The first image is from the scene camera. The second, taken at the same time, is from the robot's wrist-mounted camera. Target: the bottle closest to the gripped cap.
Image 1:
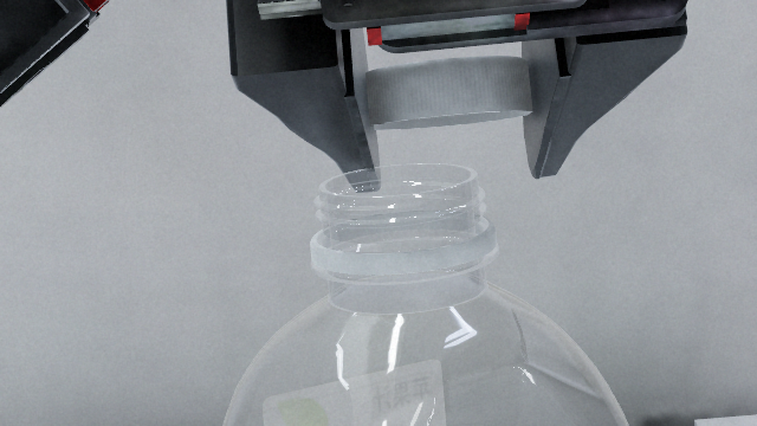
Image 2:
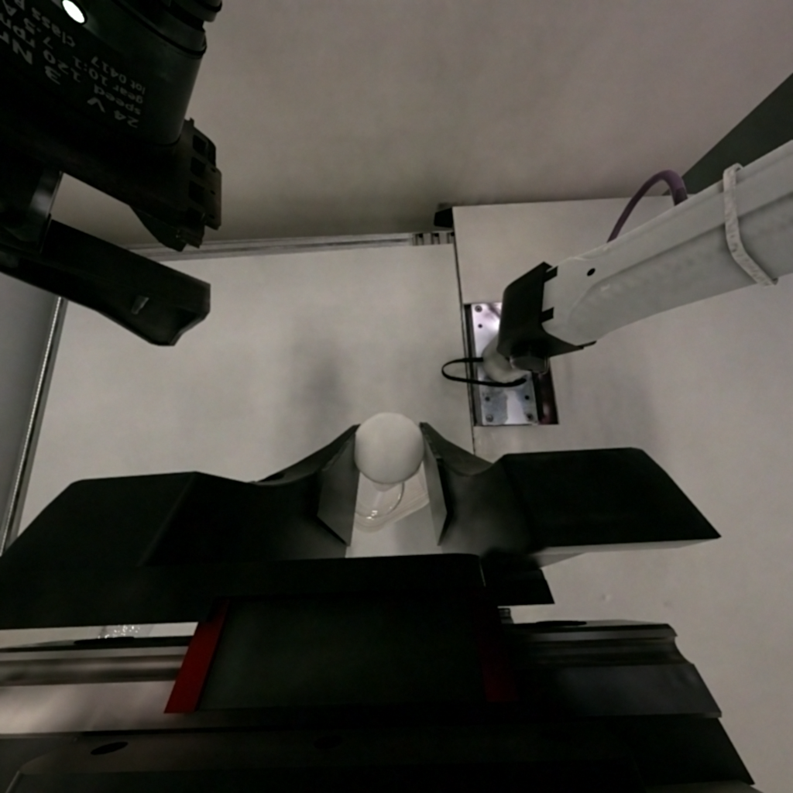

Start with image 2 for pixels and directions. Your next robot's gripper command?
Swing the gripped cap's back end 13° down in the image, pivoting on its leading end. Move the gripped cap 11.7 mm left and 23.1 mm down in the image. Then push it straight on.
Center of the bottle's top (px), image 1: (398, 179)
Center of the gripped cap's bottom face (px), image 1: (448, 120)
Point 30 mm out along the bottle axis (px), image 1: (385, 42)
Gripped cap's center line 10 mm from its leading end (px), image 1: (444, 77)
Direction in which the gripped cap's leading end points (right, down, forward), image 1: [0.09, 1.00, -0.01]
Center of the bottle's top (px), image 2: (370, 488)
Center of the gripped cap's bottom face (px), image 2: (389, 449)
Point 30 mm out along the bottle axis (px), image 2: (362, 502)
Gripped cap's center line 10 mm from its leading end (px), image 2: (388, 446)
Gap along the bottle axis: 8.0 mm
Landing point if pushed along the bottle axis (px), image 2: (390, 448)
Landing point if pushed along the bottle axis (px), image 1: (451, 155)
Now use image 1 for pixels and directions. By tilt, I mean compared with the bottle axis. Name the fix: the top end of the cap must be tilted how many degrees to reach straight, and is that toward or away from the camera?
13 degrees toward the camera
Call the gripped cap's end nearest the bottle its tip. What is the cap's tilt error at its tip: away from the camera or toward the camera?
The tip is off by 13° toward the camera.
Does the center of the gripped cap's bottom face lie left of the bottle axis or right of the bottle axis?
Right
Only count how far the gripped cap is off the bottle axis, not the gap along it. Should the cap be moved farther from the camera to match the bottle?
No
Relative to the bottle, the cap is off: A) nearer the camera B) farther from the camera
B
